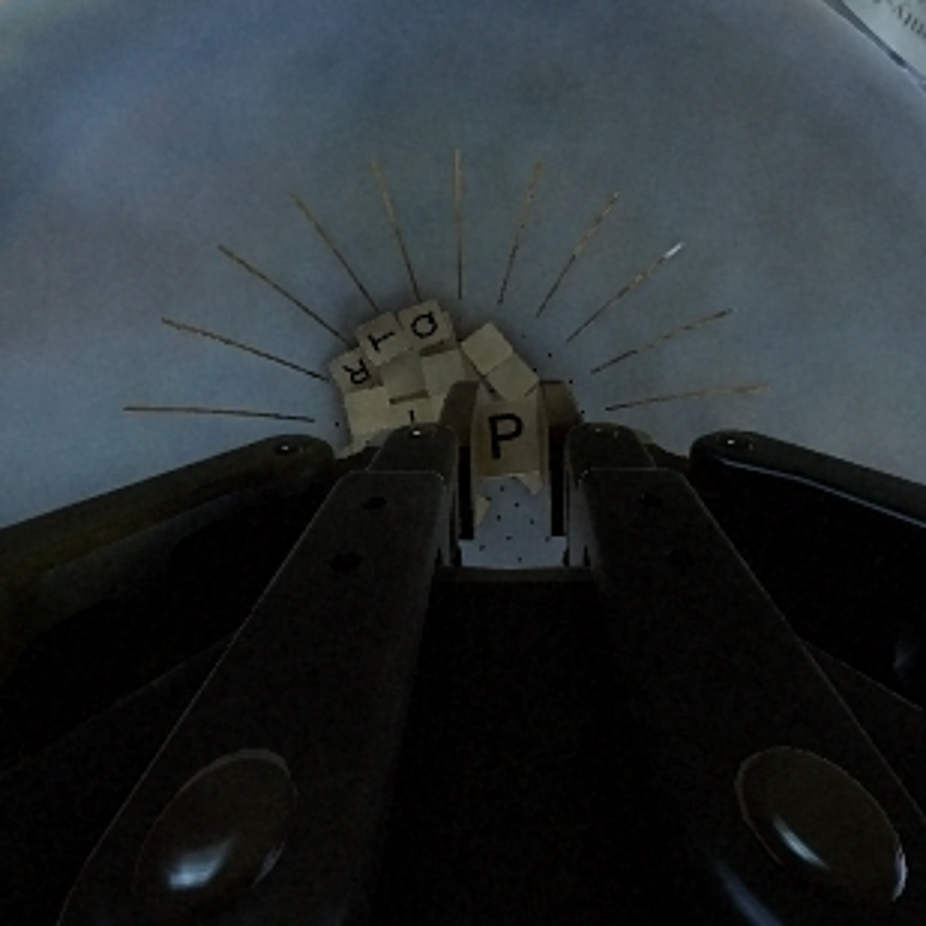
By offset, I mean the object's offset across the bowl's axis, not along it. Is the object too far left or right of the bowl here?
right
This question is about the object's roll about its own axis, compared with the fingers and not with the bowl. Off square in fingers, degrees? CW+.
-8°
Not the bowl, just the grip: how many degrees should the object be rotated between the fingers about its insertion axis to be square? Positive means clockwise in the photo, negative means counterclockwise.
8°
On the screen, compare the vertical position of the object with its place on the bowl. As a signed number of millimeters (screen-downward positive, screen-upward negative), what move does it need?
+10.8 mm
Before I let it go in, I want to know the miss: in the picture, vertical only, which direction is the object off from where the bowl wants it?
Up
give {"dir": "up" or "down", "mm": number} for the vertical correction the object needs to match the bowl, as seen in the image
{"dir": "down", "mm": 10.8}
